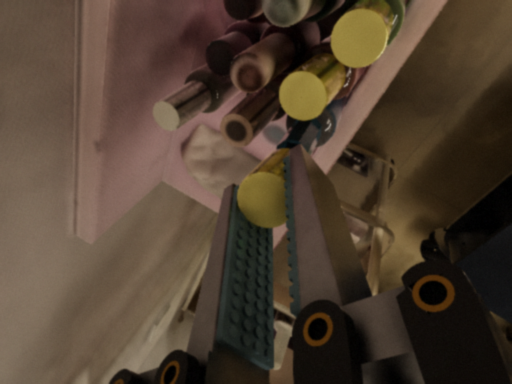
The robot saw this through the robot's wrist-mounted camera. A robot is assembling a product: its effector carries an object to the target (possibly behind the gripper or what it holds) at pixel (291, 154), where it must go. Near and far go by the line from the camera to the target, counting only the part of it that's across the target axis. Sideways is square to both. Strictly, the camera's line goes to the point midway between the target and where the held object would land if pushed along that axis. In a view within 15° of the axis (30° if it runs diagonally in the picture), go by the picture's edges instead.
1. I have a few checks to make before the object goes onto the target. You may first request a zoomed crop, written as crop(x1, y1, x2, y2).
crop(190, 140, 340, 290)
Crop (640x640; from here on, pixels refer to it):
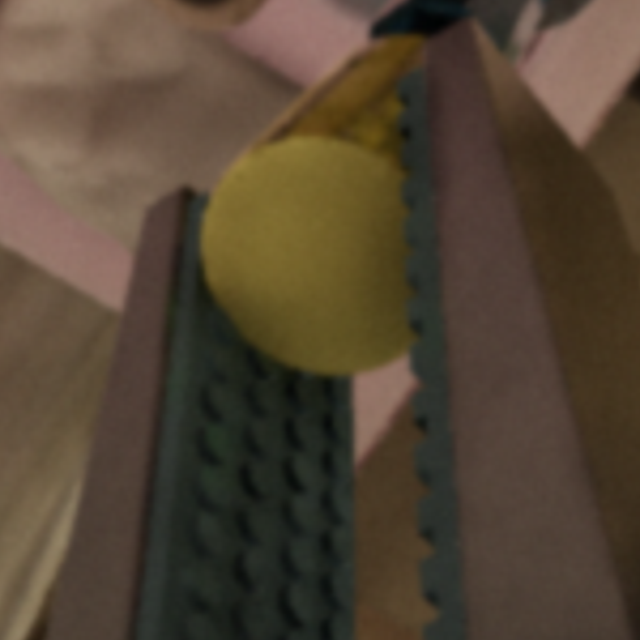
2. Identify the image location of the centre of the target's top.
[433, 63]
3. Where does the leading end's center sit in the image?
[410, 136]
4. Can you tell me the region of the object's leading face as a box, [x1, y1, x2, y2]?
[309, 34, 513, 233]
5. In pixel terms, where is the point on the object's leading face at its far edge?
[360, 217]
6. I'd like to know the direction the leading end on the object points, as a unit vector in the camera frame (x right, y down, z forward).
[0.28, -0.33, 0.90]
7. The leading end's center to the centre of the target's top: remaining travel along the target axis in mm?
17.2 mm
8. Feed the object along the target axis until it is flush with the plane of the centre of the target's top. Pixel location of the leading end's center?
[454, 59]
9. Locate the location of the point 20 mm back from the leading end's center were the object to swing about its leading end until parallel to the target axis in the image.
[346, 244]
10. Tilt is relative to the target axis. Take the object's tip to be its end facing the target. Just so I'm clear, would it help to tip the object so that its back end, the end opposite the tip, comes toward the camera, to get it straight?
No
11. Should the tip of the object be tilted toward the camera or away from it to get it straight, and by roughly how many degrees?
Toward the camera, 14°
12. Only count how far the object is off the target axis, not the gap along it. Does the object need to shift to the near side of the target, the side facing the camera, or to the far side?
far
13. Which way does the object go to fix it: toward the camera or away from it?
Away from the camera, 1.8 mm.
